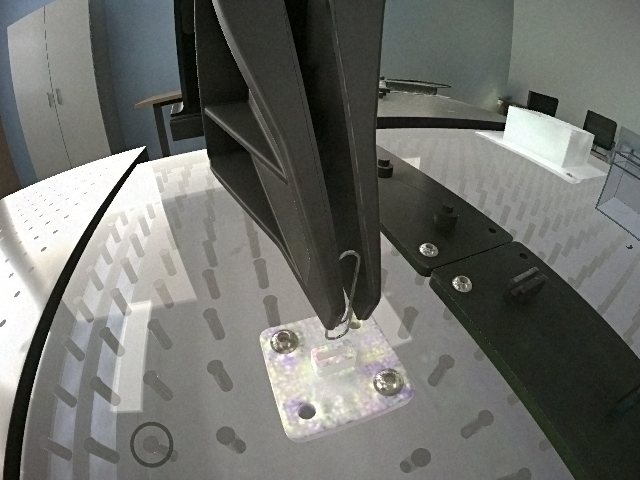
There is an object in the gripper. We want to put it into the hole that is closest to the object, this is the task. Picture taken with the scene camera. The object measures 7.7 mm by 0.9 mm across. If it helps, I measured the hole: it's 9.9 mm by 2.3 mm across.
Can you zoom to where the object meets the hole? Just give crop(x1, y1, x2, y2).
crop(280, 250, 400, 370)
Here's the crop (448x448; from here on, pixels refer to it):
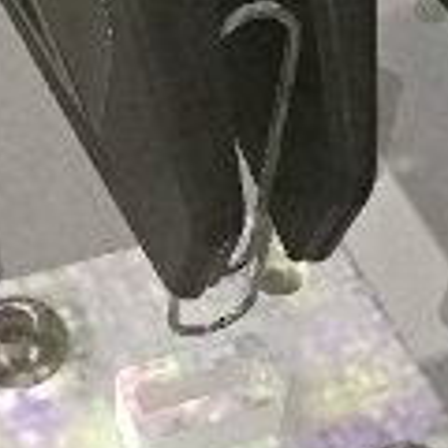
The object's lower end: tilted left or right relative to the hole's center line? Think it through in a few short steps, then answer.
Lower end at (209, 331)
30 mm back along its center line: (253, 64)
If it were straight, that would be at (224, 47)
The difference has a component of 29.5 px right
At about 16.73 px/mm, that's 29.5 / 16.73 = 1.8 mm
Its top leans asin(1.8 / 30) = 3° that way, so its lower end points left
=> Left
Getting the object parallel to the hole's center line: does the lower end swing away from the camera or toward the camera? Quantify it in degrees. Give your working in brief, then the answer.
If it were straight, the object would be seen about 34° from end-on
It's seen about 32° from end-on
Its top leans 34 - 32 = 2° toward the camera, so its lower end points away from the camera
=> Toward, 2°
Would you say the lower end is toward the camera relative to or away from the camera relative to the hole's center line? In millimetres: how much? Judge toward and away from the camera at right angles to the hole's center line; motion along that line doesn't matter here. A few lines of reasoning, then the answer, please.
Lower end at (209, 331), hole at (200, 384)
Gap along the axis ≈ 0.7 mm
Pushed straight in, it lands at (208, 336)
Its miss has a component of 48.5 px away from the camera
Scale that way ≈ 10.41 px/mm
Offset = 48.5 / 10.41 = 4.7 mm
=> Away, 4.7 mm
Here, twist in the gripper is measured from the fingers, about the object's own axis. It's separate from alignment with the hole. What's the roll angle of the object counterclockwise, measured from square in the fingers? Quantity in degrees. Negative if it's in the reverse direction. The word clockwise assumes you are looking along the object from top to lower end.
0
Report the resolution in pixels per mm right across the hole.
12.9
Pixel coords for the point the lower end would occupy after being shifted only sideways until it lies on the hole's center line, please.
(201, 379)
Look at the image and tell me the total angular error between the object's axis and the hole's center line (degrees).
4°
